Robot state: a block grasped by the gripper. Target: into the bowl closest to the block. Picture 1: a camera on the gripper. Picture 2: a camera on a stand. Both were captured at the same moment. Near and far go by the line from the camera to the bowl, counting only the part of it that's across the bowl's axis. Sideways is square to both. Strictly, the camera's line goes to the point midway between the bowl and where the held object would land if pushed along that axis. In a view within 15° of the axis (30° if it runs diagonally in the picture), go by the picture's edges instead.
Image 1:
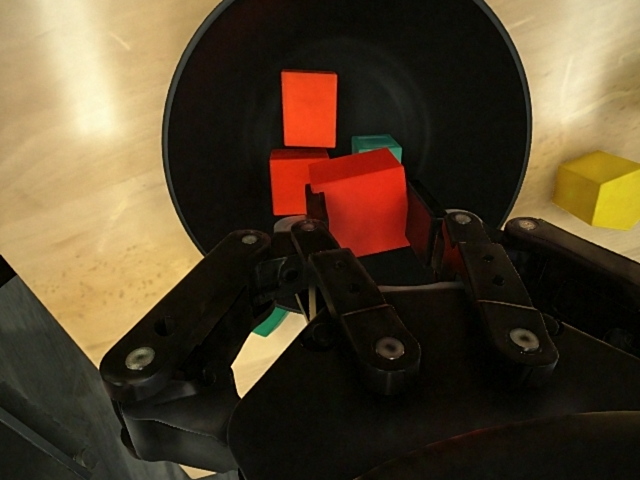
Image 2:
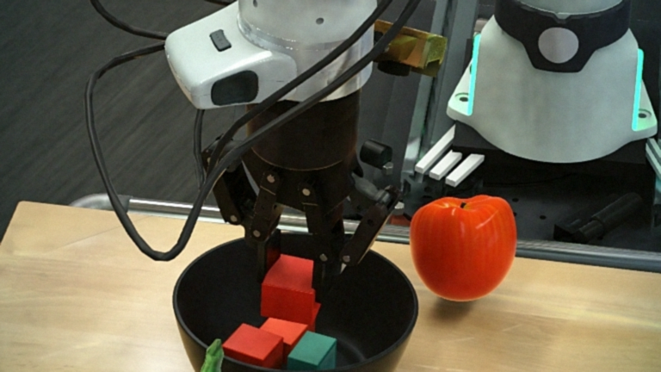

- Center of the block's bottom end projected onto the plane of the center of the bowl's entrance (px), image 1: x=353, y=190

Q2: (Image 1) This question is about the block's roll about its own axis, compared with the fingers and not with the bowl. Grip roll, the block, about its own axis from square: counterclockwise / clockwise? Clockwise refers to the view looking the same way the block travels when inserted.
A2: Counterclockwise
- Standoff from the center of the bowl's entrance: 1.3 mm
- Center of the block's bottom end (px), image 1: x=354, y=191
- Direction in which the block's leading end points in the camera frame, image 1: [-0.07, -0.49, 0.87]
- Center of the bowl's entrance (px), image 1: x=349, y=173
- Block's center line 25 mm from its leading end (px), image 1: x=363, y=214
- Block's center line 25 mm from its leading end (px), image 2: x=294, y=276
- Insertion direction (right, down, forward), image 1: [-0.05, -0.45, 0.89]

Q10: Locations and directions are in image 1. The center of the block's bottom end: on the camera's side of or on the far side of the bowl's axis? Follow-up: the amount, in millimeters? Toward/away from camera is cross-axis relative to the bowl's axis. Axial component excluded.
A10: Far side, 8.9 mm
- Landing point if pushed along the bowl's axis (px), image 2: x=292, y=306
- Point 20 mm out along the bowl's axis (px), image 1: x=355, y=186
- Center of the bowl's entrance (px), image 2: x=295, y=299

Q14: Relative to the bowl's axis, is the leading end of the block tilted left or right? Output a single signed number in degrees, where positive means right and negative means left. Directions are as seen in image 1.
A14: 0

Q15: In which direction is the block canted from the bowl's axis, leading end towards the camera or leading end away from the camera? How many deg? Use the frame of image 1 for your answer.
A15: Towards, 3°

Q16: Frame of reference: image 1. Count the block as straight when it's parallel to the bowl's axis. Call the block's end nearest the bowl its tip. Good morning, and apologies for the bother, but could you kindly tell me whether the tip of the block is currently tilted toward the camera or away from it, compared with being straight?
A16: Toward
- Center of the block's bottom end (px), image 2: x=292, y=305

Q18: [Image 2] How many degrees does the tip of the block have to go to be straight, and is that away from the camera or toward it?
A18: 3°, toward the camera

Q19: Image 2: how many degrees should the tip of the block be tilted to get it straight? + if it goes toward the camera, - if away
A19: +3°
